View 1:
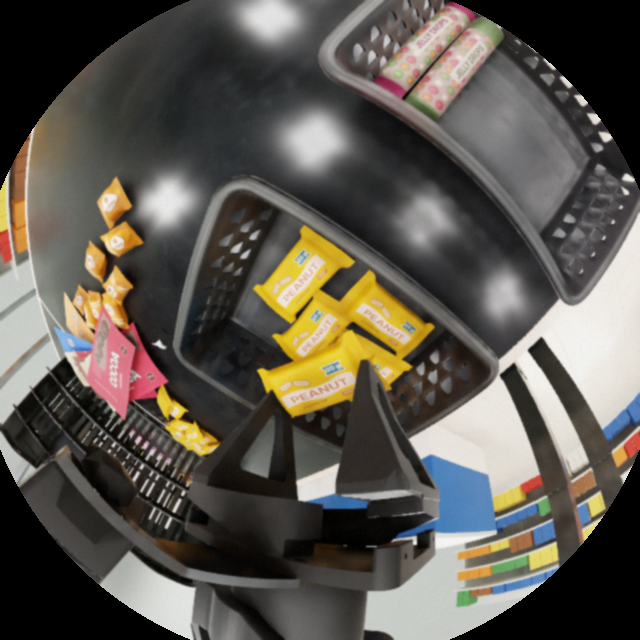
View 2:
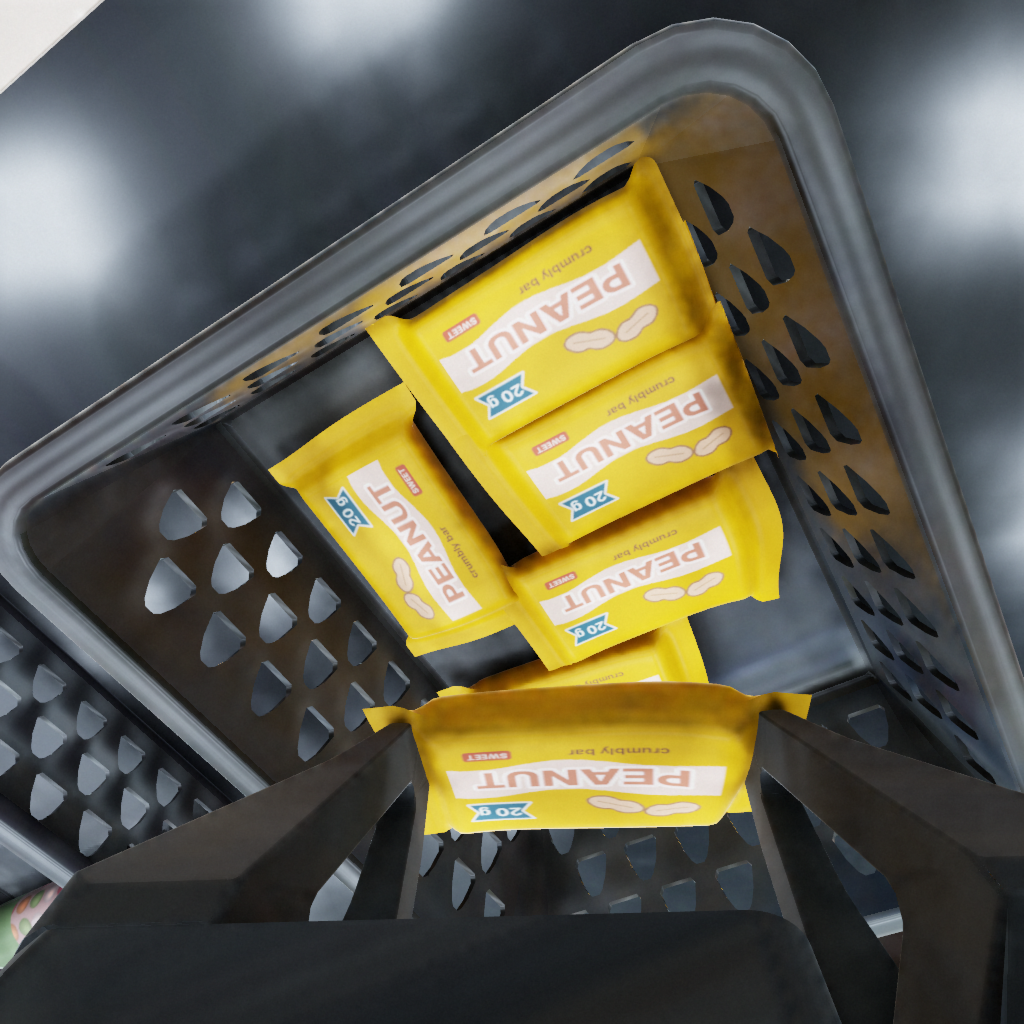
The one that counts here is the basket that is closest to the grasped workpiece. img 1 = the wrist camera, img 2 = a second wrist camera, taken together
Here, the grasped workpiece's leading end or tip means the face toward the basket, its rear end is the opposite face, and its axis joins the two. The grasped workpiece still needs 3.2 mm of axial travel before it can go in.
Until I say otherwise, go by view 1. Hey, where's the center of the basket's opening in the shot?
(317, 372)

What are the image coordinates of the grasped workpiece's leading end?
(319, 376)

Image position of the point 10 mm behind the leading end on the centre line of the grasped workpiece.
(315, 386)

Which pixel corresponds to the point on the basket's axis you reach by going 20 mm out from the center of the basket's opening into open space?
(310, 396)

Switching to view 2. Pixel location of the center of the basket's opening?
(590, 724)

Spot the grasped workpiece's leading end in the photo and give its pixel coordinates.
(582, 732)

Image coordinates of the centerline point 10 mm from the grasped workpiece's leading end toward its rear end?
(584, 778)

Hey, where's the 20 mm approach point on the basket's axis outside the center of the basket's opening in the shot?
(596, 808)

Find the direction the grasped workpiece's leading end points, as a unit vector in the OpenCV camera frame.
[0.04, -0.61, 0.79]

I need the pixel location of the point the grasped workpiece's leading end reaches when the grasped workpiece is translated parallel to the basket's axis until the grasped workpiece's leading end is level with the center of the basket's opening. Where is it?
(581, 720)

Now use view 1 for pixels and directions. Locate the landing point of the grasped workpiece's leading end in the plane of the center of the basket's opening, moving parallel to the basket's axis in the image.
(320, 372)

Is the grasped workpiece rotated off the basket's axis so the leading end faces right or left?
Right

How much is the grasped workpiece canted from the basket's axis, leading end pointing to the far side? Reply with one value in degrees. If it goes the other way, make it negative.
6.5

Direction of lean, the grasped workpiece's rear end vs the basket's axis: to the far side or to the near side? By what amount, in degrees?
6.5° to the near side

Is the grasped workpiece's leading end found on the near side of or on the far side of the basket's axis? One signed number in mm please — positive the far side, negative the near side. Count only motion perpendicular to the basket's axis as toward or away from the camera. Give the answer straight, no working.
-0.4

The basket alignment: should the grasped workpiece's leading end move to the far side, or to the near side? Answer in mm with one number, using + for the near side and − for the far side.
-0.4

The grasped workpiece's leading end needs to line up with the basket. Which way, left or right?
Left

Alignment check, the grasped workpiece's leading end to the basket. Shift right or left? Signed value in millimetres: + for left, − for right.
1.9
